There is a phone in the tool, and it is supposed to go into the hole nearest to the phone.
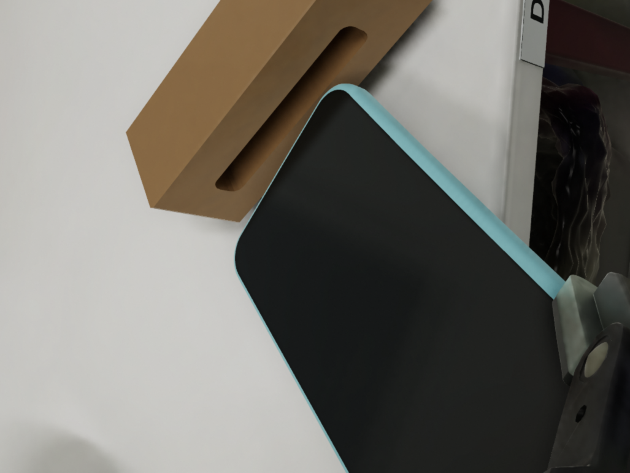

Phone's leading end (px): (287, 170)
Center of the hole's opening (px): (287, 114)
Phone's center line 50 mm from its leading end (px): (362, 270)
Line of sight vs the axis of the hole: 49 degrees
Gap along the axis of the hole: 15 mm
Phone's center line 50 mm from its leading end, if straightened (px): (350, 301)
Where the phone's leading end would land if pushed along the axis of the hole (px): (271, 137)
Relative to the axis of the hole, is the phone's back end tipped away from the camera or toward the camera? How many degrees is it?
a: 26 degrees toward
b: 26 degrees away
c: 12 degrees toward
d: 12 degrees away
c
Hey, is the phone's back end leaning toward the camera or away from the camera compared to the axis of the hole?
Toward
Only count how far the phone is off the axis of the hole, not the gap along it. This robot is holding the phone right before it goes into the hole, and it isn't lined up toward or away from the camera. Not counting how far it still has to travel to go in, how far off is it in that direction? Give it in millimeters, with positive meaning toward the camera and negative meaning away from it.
-7 mm
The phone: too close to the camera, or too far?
Too far
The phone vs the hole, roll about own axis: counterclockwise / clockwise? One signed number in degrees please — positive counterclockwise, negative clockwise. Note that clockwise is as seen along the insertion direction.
+1
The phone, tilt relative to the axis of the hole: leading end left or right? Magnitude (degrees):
Left, 8 degrees
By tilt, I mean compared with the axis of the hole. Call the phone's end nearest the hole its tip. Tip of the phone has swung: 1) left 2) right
1
